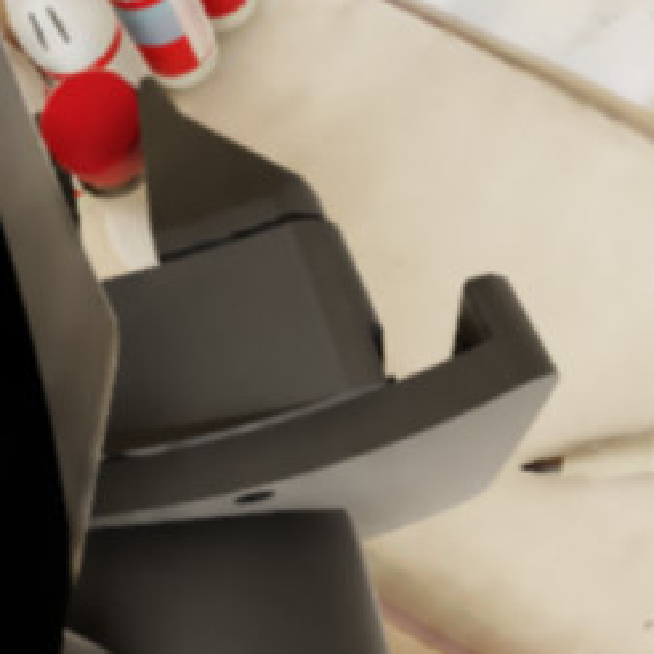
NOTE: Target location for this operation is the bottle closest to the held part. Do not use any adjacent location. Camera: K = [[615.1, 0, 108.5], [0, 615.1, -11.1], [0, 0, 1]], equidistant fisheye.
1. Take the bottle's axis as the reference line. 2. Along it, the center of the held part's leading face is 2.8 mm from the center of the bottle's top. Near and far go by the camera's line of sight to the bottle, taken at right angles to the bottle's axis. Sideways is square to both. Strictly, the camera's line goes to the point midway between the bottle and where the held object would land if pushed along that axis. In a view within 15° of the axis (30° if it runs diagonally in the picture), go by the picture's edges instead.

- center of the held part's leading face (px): (107, 135)
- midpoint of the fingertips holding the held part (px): (101, 113)
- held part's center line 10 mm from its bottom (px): (94, 123)
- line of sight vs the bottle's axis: 31 degrees
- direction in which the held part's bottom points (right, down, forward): [0.28, 0.47, 0.84]
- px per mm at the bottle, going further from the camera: 3.6
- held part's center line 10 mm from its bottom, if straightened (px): (91, 116)
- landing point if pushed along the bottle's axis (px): (111, 139)
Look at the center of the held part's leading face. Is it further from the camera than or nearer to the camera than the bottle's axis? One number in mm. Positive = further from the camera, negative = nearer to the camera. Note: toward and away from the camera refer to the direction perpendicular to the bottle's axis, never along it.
4.2
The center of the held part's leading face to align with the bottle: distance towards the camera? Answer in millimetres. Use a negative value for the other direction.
4.2
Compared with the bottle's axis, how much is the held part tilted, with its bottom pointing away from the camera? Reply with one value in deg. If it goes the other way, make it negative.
10
